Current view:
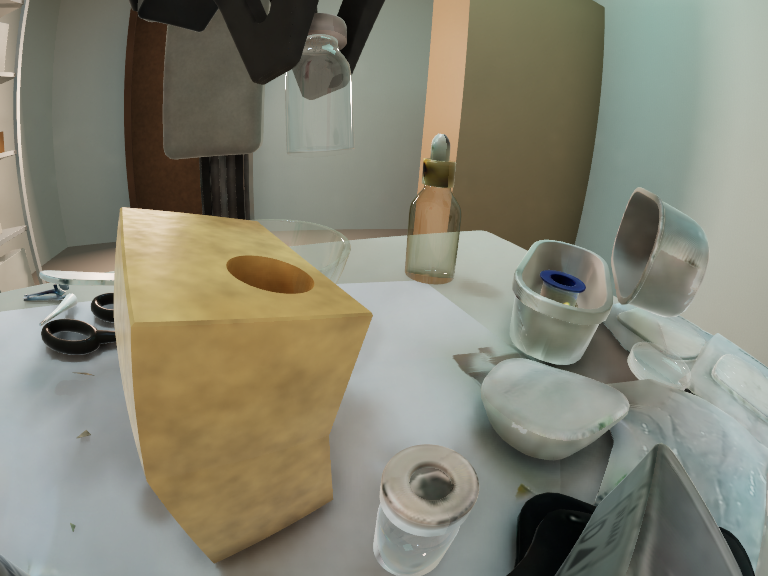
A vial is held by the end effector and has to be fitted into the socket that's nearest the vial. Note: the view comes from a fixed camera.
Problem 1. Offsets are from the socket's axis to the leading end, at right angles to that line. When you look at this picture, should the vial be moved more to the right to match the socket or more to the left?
left
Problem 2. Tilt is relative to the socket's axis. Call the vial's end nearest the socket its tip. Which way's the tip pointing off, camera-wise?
Toward the camera.
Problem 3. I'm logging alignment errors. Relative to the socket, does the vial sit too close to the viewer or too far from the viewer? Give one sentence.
It sits too far from the viewer.
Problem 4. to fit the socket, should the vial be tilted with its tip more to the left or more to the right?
left
